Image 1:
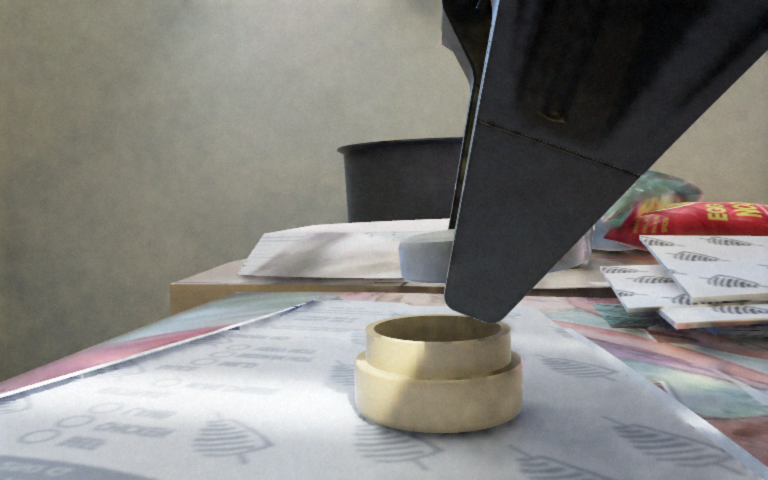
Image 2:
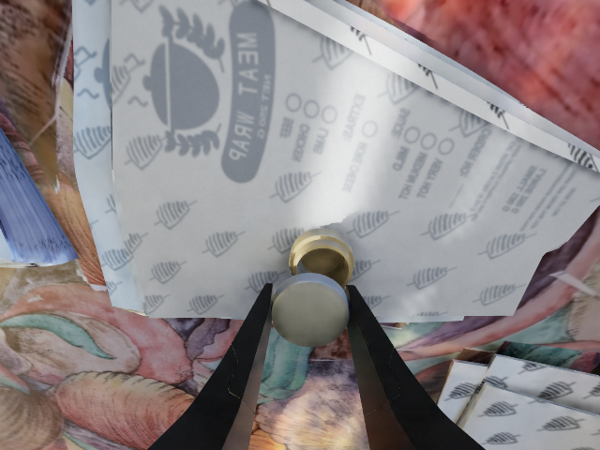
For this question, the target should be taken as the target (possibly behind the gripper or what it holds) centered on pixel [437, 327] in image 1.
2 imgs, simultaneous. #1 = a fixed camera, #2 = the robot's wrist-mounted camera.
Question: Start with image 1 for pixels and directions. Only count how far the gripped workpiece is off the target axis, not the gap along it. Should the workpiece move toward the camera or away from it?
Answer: away
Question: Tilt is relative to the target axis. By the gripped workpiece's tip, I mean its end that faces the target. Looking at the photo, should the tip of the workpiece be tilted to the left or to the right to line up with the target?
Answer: To the left.
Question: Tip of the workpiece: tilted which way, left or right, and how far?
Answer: 5.2° to the right
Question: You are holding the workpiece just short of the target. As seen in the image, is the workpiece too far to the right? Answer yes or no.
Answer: Yes
